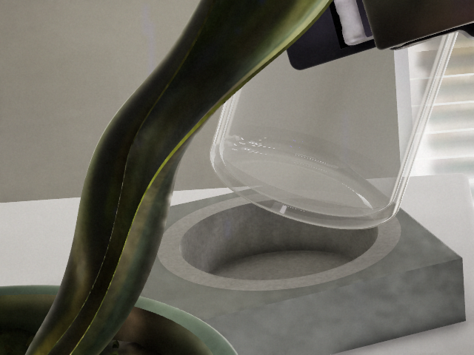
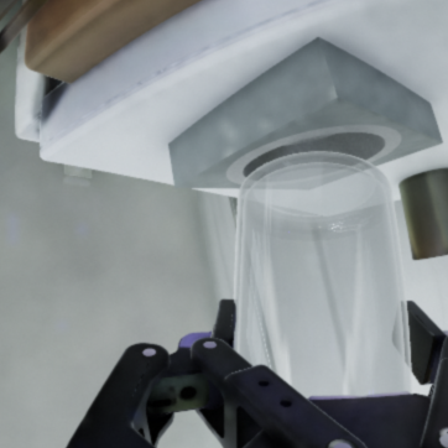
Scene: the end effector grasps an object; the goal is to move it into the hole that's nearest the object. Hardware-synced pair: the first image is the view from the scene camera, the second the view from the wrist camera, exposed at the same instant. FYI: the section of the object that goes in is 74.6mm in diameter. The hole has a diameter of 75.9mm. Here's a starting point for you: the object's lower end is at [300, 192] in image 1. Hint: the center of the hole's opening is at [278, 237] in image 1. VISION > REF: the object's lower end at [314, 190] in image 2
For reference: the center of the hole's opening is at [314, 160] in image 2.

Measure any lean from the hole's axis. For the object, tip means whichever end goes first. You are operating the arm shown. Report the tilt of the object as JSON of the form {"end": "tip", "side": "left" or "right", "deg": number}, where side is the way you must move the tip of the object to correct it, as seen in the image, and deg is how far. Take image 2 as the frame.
{"end": "tip", "side": "left", "deg": 7.5}

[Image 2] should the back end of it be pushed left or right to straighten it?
right

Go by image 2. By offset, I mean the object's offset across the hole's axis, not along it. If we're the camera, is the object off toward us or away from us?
toward us

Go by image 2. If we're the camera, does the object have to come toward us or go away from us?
away from us

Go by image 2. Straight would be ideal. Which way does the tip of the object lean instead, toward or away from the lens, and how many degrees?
Away from the lens, 19.7°

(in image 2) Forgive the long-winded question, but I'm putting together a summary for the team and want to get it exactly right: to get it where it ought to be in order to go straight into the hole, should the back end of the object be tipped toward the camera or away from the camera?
Away

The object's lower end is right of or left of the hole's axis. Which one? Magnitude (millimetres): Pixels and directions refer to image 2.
left, 3.6 mm

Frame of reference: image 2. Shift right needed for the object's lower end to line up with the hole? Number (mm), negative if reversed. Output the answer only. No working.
3.6
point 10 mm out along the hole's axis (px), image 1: [276, 213]
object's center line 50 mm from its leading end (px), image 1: [338, 69]
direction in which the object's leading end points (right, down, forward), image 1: [-0.27, 0.91, 0.33]
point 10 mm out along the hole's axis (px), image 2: [319, 178]
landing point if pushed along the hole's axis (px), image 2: [306, 157]
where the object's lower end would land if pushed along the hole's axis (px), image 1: [304, 234]
